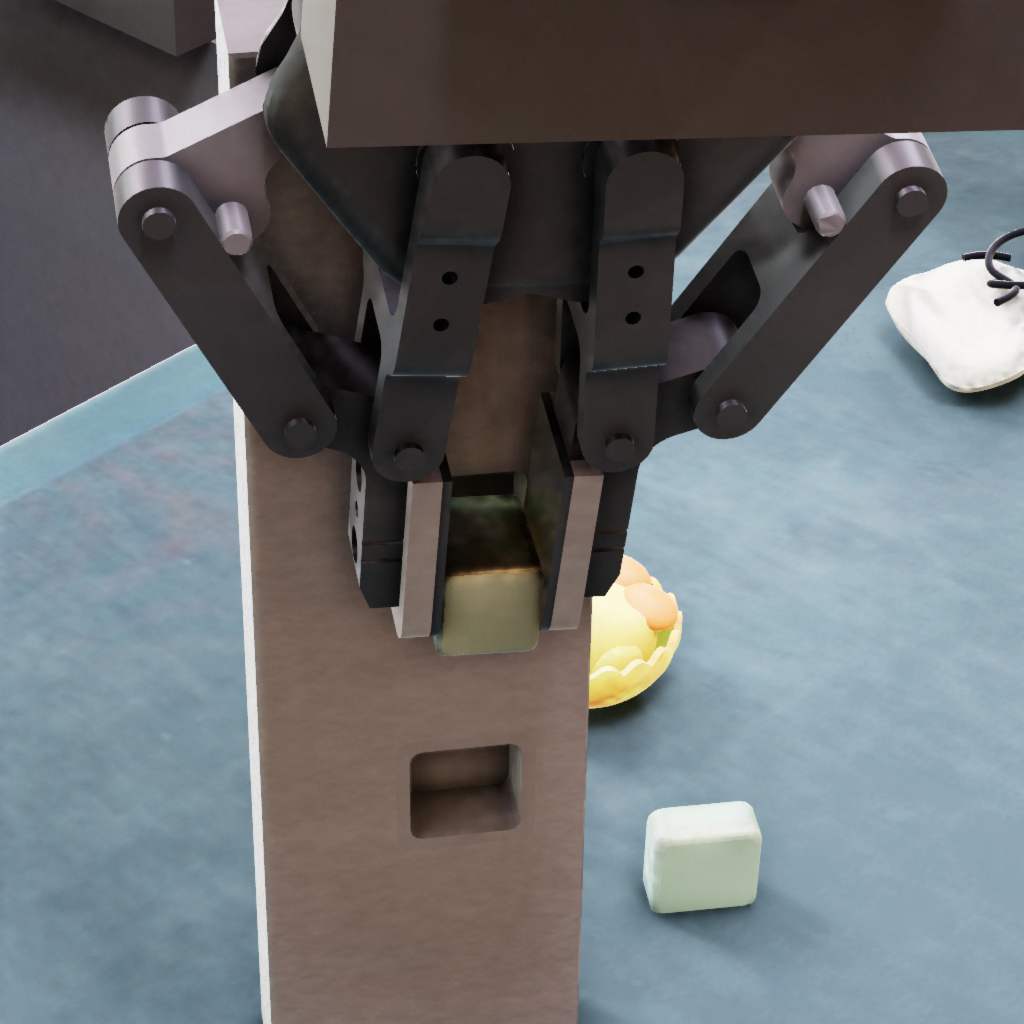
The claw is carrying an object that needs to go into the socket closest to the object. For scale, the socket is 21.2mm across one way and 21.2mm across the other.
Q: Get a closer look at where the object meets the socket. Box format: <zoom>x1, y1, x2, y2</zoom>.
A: <zoom>350, 470, 560, 680</zoom>
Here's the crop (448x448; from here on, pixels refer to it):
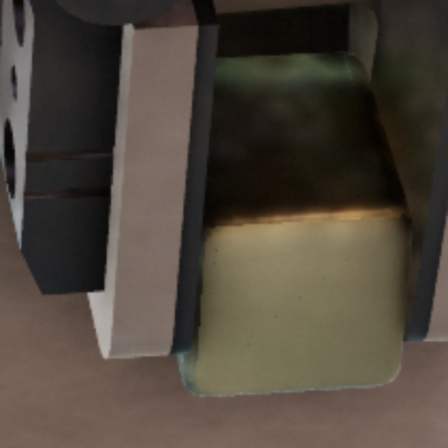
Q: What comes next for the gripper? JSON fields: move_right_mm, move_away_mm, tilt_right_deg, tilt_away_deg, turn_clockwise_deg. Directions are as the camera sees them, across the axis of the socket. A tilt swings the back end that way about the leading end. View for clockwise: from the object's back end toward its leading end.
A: {"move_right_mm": 0.4, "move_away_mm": -0.4, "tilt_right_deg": -1, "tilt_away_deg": -1, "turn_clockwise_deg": -3}
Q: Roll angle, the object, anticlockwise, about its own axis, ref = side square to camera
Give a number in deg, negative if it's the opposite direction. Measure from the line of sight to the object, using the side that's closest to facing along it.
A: -16
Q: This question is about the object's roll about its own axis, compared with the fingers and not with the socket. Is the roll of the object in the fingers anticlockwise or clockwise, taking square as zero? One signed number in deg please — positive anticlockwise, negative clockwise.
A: +1
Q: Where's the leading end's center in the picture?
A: (251, 140)
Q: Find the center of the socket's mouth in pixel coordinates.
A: (250, 116)
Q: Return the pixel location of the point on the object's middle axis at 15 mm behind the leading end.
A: (282, 248)
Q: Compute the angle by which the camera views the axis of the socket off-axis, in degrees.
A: 37°
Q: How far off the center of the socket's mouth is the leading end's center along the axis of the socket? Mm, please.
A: 3 mm
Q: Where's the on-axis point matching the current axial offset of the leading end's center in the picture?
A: (255, 135)
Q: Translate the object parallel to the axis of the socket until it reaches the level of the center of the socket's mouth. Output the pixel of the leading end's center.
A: (246, 121)
